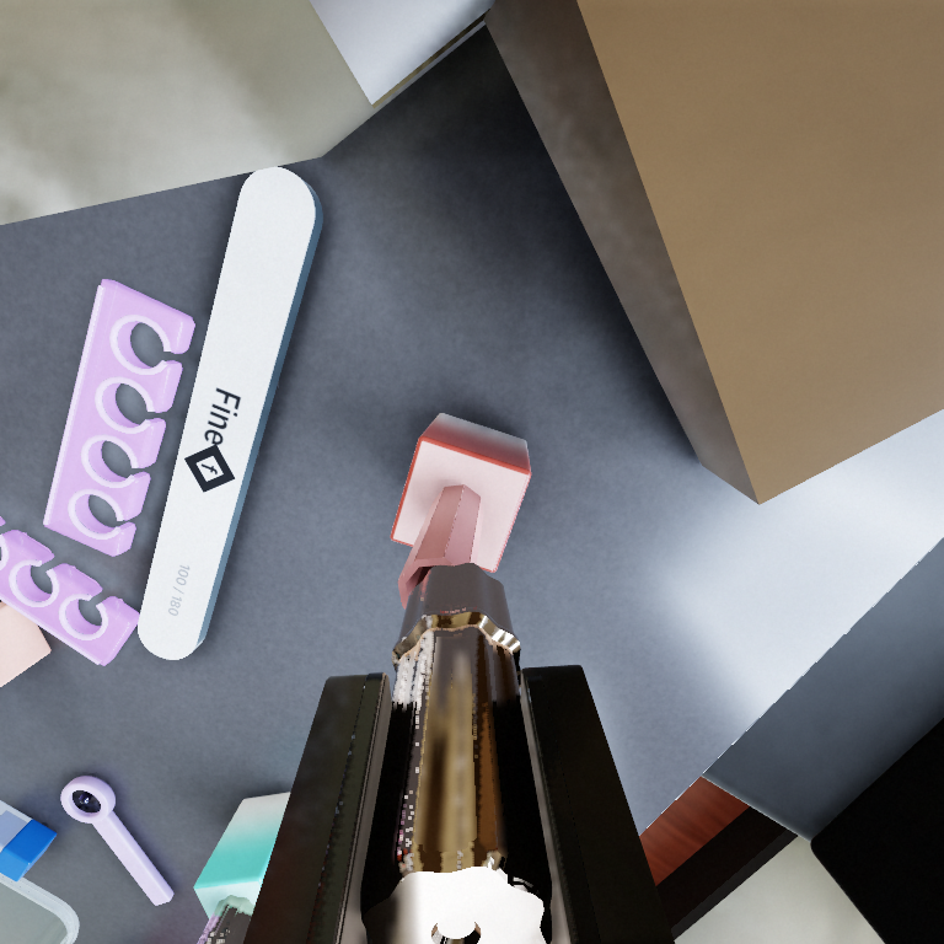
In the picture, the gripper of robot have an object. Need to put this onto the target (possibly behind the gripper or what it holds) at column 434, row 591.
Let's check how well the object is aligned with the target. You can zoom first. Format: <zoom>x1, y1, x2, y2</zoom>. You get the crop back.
<zoom>280, 410, 720, 850</zoom>
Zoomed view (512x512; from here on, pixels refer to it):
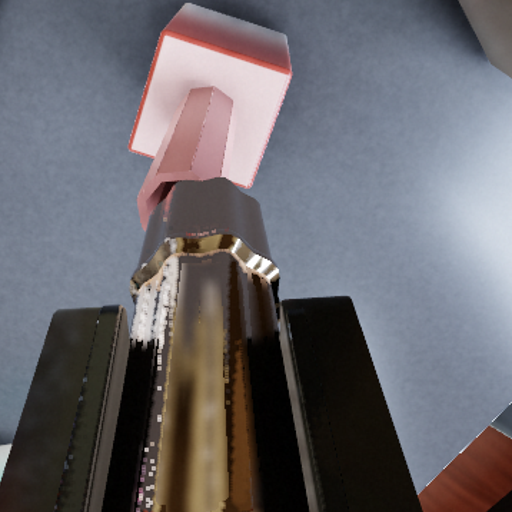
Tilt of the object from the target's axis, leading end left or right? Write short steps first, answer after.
Leading end at (206, 228)
30 mm back along its center line: (205, 396)
If it were straight, that would be at (177, 389)
The difference has a component of 29.8 px right
At about 10.42 px/mm, that's 29.8 / 10.42 = 2.9 mm
Its rear end leans asin(2.9 / 30) = 6° that way, so its leading end points left
So: left
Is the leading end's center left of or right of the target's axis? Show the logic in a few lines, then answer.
Leading end at (206, 228), target at (179, 210)
Gap along the axis ≈ 4.5 mm
Pushed straight on, it lands at (209, 212)
Its miss has a component of 30.1 px right
Scale that way ≈ 6.59 px/mm
Offset = 30.1 / 6.59 = 4.6 mm
So: right
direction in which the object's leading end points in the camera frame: [-0.02, -0.29, 0.96]
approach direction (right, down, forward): [0.07, -0.26, 0.96]
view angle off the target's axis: 29°
